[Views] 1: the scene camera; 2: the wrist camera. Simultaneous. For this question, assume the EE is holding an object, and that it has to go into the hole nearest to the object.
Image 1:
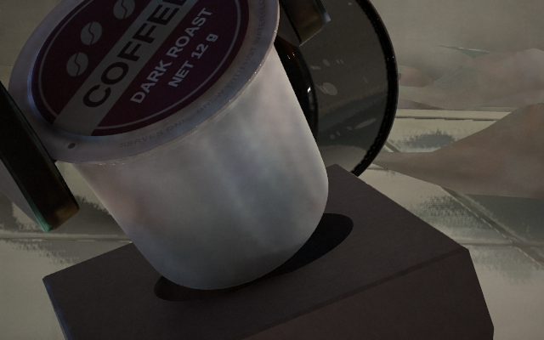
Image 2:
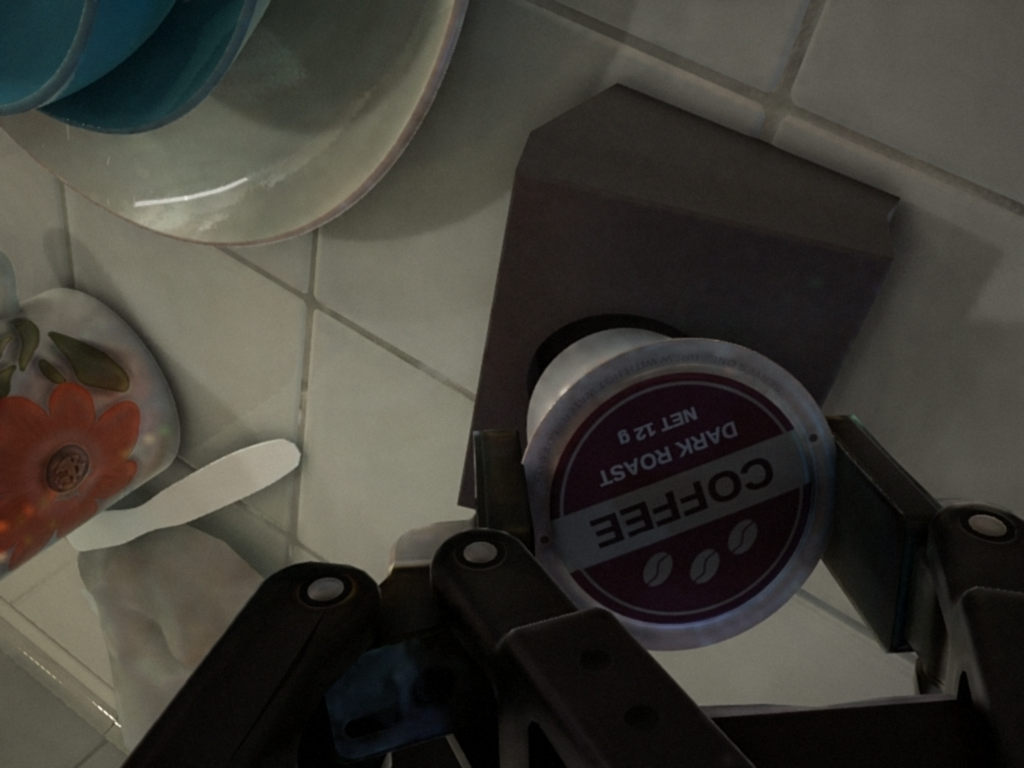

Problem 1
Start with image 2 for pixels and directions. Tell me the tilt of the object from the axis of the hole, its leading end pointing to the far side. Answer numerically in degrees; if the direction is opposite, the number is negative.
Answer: 27.8
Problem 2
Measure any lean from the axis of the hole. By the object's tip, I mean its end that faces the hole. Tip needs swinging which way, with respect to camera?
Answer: Toward the camera.
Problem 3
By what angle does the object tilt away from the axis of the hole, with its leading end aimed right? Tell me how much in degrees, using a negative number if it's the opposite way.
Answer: -14.1
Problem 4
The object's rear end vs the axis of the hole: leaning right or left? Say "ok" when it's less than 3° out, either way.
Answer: right
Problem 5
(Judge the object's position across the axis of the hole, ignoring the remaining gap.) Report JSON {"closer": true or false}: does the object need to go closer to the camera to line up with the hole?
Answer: {"closer": false}
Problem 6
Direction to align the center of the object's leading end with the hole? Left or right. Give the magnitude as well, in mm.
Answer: 0.3 mm left
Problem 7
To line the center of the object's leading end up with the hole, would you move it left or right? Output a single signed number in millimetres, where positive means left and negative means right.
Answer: 0.3
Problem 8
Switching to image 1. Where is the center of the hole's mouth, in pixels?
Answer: (253, 255)
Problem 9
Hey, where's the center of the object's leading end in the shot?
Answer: (237, 214)
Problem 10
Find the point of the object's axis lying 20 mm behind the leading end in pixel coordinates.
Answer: (196, 144)
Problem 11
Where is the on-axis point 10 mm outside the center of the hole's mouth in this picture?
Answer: (236, 207)
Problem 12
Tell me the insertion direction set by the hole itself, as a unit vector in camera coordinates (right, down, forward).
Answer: [0.32, 0.92, 0.22]
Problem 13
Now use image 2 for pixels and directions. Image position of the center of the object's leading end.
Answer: (620, 419)
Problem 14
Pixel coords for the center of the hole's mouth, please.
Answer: (623, 393)
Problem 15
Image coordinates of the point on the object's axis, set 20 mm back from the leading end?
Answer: (643, 450)
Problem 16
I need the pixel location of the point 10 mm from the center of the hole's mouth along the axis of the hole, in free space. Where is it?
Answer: (617, 426)
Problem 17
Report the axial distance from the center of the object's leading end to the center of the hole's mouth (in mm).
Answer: 8.9
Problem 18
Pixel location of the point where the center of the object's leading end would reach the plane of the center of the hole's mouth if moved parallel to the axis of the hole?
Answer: (625, 390)
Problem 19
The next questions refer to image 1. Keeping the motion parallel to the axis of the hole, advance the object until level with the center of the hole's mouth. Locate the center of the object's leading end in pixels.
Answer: (253, 257)
